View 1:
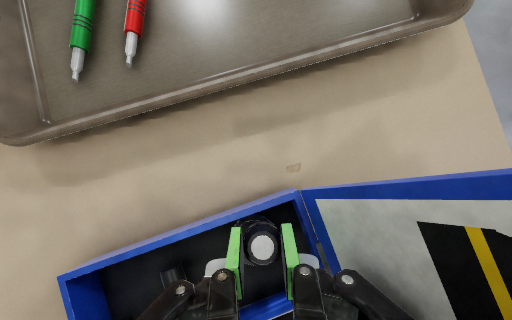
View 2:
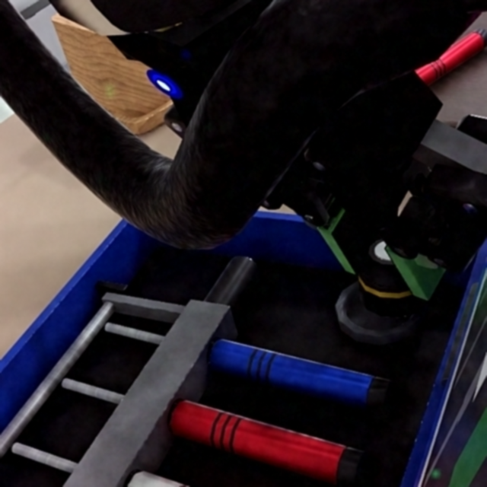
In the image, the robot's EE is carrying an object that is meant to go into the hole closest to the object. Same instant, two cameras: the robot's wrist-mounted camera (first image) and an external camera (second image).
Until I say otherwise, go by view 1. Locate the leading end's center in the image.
(262, 240)
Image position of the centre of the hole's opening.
(254, 240)
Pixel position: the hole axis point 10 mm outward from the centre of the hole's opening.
(253, 244)
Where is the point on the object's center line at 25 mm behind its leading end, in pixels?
(262, 247)
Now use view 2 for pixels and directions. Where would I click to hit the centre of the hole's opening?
(379, 303)
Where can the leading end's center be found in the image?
(394, 297)
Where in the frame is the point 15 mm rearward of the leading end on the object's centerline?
(393, 269)
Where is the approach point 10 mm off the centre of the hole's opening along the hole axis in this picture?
(377, 286)
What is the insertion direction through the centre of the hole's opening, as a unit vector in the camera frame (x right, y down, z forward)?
[0.20, 0.77, 0.60]
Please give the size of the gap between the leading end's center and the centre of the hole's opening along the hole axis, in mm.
5.4 mm
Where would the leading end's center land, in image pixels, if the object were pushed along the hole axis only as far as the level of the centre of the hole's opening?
(395, 306)
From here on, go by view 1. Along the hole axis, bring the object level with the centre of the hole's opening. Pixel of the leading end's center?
(262, 237)
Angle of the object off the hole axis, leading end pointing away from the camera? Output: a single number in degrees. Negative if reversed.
6
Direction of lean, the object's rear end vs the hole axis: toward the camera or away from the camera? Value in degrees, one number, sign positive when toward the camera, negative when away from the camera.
6
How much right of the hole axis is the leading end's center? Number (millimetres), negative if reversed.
6.5
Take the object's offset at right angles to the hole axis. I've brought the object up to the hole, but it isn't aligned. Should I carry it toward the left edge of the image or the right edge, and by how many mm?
The left edge, 6.5 mm
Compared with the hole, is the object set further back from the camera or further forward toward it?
Further forward
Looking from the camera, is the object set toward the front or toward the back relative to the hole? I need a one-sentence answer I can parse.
It is set toward the front.
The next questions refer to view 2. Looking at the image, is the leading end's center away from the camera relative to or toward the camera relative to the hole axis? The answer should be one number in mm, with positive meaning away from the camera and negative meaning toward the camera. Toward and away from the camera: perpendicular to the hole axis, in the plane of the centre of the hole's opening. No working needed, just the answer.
-2.8
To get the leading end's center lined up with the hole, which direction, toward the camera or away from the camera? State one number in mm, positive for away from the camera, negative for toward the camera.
2.8
